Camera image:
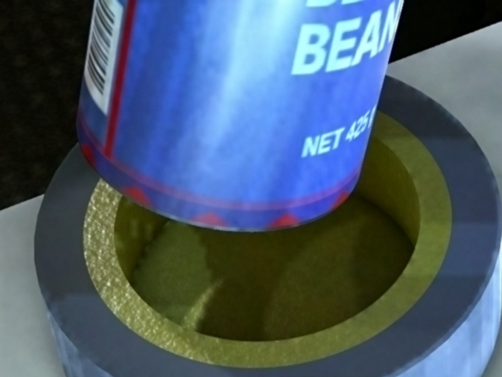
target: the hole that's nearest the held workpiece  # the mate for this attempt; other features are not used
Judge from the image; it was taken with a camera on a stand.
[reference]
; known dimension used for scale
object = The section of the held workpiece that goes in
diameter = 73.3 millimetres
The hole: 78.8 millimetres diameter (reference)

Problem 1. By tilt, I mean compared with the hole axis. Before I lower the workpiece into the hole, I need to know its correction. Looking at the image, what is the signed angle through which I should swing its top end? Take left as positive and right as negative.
16°
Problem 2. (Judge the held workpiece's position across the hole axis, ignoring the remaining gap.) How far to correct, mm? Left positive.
-9.5 mm
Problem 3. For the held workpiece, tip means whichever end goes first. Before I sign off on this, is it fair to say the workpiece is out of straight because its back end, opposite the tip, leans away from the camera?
Yes
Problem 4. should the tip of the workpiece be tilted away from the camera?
yes
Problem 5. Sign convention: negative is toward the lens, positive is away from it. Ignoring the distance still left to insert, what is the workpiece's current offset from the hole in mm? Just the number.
14.1
